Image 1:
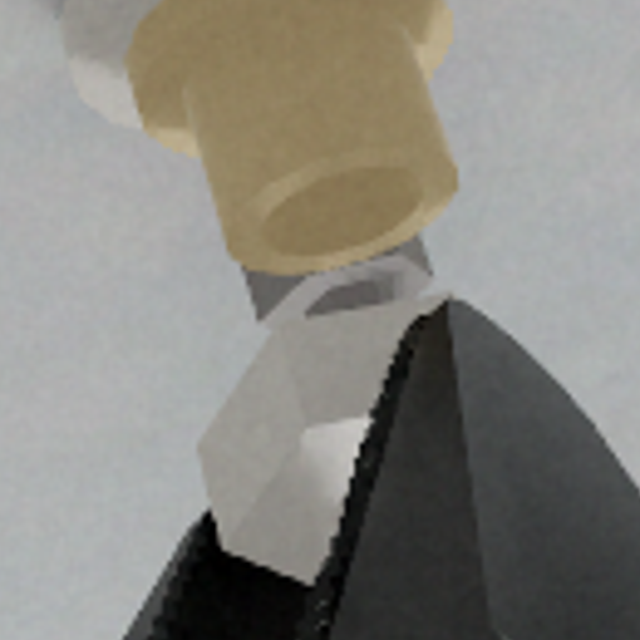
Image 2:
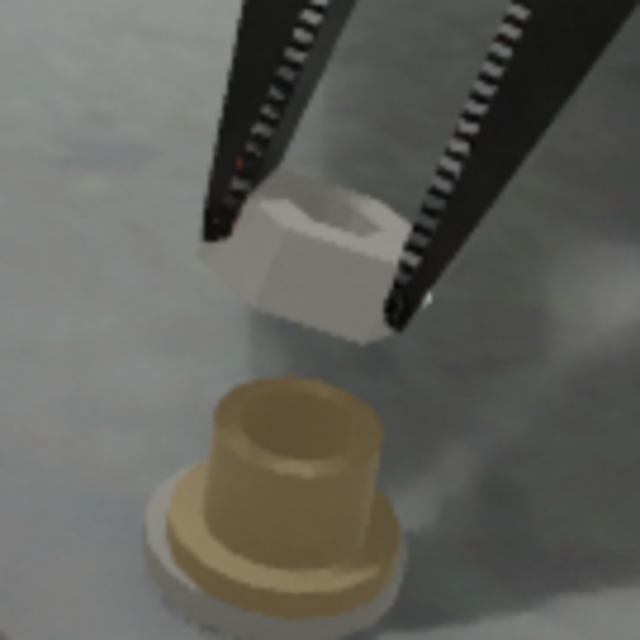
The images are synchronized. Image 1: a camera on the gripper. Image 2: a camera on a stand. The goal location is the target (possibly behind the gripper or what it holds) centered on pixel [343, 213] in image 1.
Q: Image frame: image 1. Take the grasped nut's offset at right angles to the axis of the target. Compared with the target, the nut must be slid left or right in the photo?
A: Right
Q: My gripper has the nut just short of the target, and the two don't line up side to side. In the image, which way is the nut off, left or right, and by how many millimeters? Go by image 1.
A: Left, 1.6 mm
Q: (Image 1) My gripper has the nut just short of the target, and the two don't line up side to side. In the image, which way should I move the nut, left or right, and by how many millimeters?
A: Right, 1.6 mm
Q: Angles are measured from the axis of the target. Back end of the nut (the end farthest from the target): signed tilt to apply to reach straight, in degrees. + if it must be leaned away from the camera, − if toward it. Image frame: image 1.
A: 19.4°
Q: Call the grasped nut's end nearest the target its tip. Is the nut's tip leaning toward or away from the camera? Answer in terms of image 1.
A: It's leaning away from the camera.
